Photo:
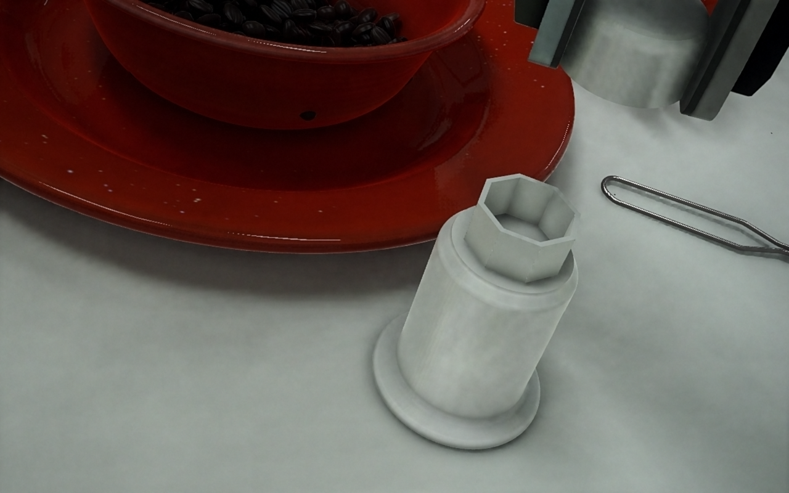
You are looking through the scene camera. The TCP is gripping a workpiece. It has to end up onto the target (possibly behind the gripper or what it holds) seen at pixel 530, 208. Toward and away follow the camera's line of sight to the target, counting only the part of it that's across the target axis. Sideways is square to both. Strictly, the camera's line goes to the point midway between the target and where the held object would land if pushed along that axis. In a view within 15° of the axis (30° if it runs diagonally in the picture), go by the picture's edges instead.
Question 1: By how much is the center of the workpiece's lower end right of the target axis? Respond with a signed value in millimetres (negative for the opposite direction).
5.3
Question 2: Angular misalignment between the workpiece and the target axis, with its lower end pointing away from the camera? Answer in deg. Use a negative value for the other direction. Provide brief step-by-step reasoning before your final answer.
If it were straight, the workpiece would be seen about 65° from end-on
It's seen about 58° from end-on
Its rear end leans 65 - 58 = 7° closer to the camera, so its lower end points farther from the camera
Answer: 7
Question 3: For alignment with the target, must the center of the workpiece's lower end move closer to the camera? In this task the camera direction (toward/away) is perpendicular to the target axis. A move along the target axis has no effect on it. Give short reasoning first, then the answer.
Lower end at [622, 62], target at [530, 208]
Gap along the axis ≈ 34.0 mm
Pushed straight on, it lands at [568, 175]
Its miss has a component of 45.6 px farther from the camera
Scale that way ≈ 2.3 px/mm
Offset = 45.6 / 2.3 = 19.8 mm
Answer: Yes
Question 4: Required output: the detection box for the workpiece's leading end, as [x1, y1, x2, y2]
[554, 20, 689, 108]
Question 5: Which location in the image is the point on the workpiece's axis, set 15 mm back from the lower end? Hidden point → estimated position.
[647, 6]
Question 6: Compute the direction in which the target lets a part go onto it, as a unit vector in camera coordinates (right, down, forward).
[-0.22, 0.71, 0.67]
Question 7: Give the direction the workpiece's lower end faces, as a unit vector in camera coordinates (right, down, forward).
[-0.16, 0.64, 0.75]
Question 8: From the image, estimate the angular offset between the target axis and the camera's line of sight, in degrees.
54°
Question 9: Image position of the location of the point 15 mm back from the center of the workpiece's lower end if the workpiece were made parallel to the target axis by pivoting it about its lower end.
[649, 3]
